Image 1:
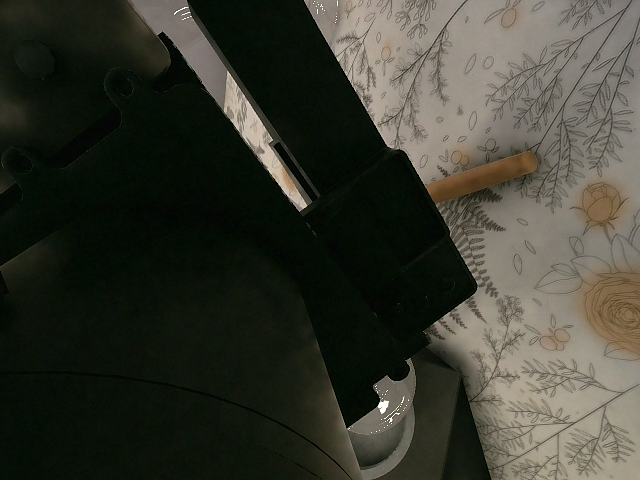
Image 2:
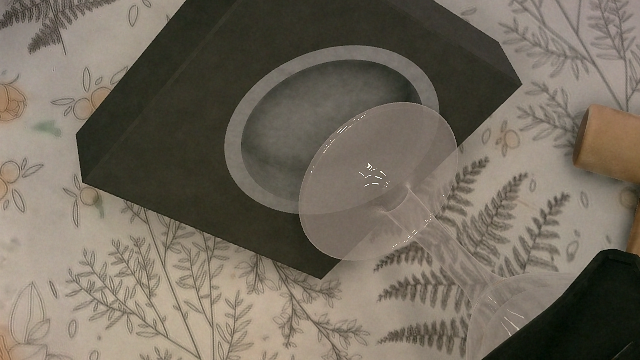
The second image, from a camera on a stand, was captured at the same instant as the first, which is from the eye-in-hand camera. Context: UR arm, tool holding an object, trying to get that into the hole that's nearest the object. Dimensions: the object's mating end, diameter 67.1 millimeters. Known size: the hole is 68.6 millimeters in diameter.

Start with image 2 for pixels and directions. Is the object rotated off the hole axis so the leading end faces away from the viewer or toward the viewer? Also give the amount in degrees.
away, 5 degrees

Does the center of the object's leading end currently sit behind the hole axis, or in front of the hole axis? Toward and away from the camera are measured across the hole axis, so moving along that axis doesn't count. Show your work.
Leading end at (378, 181), hole at (333, 134)
Gap along the axis ≈ 10.3 mm
Pushed straight in, it lands at (371, 163)
Its miss has a component of 39.9 px away from the viewer
Scale that way ≈ 1.92 px/mm
Offset = 39.9 / 1.92 = 20.8 mm
Answer: behind

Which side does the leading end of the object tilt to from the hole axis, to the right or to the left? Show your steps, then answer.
Leading end at (378, 181)
50 mm back along its center line: (450, 254)
If it were straight, that would be at (417, 280)
The difference has a component of 40.0 px to the right
At about 2.94 px/mm, that's 40.0 / 2.94 = 13.6 mm
Its tail end leans asin(13.6 / 50) = 16° that way, so its leading end points to the left
Answer: left

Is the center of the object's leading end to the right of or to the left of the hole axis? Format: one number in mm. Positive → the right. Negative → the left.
9.3
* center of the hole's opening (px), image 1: (355, 412)
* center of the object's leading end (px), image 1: (367, 380)
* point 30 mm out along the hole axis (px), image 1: (349, 412)
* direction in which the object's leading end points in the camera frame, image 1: [0.43, 0.53, 0.73]
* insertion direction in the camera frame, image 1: [0.21, 0.42, 0.88]
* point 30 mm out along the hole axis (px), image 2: (354, 190)
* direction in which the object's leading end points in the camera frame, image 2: [-0.45, -0.49, 0.74]
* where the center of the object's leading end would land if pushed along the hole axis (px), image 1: (368, 381)
